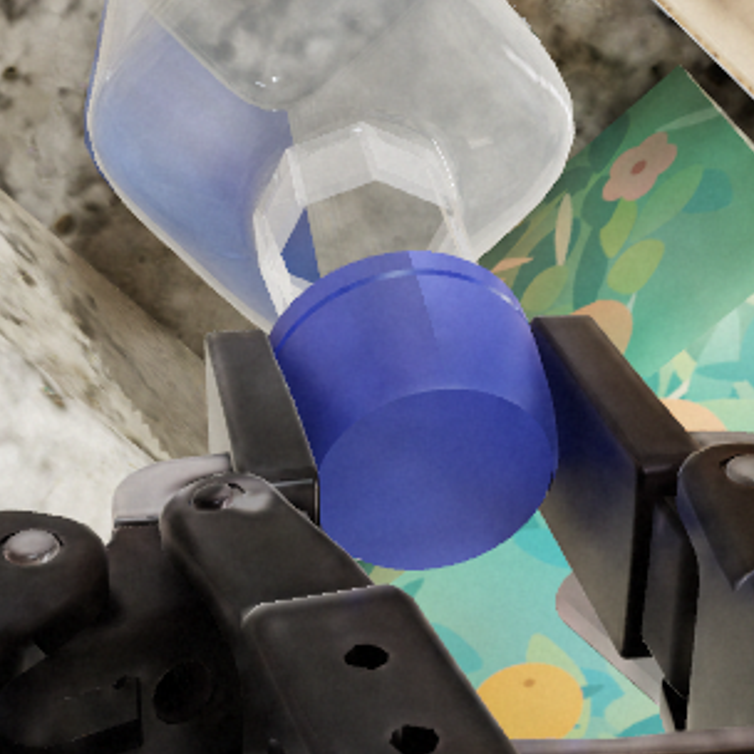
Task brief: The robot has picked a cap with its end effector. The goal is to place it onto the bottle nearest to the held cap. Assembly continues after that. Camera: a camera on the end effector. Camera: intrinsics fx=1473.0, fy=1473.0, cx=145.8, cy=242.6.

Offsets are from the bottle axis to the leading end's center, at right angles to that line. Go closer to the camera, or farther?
Closer.

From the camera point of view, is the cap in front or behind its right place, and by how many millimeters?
Behind, 8.6 mm

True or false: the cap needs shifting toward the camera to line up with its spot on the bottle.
True

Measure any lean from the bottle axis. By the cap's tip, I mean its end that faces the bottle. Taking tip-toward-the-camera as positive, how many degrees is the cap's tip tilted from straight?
10 degrees

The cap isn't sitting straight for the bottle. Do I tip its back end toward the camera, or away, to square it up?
Toward

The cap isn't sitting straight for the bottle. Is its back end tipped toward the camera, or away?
Away
